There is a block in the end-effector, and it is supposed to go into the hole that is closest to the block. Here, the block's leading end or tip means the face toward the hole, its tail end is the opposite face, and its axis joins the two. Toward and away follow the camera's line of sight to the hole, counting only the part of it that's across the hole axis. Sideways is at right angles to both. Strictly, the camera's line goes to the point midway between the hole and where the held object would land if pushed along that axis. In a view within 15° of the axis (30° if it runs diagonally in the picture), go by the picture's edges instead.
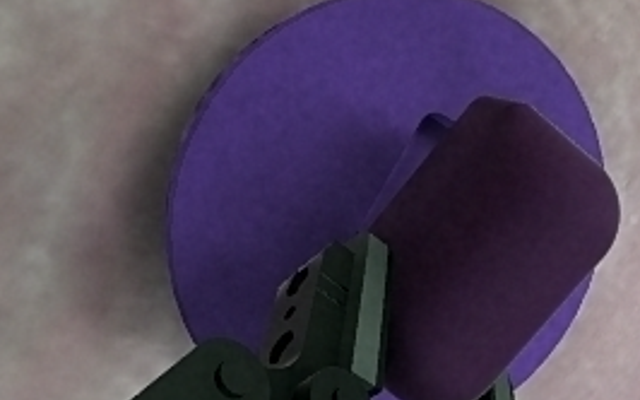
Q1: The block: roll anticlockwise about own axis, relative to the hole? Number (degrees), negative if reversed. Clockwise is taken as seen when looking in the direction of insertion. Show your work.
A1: Across its leading end, its midline runs from x=349, y=335 to x=522, y=124
Matched to the hole, that would run from x=362, y=343 to x=510, y=113
So it's rolled about 8° clockwise
So: -8
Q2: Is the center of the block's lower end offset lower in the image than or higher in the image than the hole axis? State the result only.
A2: Higher
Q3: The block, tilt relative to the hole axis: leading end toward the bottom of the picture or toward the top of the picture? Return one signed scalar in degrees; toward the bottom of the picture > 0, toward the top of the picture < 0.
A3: -5
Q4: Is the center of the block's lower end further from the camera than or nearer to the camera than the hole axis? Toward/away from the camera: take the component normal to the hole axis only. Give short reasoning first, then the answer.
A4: Leading end at x=434, y=231, hole at x=410, y=235
Gap along the axis ≈ 25.3 mm
Pushed straight in, it lands at x=396, y=211
Its miss has a component of 23.8 px nearer to the camera
Scale that way ≈ 3.31 px/mm
Offset = 23.8 / 3.31 = 7.2 mm
So: Nearer
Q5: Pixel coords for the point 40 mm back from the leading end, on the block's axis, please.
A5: x=514, y=298
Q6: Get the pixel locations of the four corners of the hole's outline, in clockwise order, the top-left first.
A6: x=430, y=104, x=508, y=158, x=392, y=355, x=308, y=315
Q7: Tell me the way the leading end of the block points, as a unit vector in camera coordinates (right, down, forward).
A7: [-0.25, -0.30, 0.92]
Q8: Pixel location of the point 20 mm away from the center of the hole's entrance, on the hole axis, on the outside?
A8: x=440, y=253
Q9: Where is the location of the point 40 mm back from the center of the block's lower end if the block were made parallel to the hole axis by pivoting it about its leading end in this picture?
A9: x=527, y=281
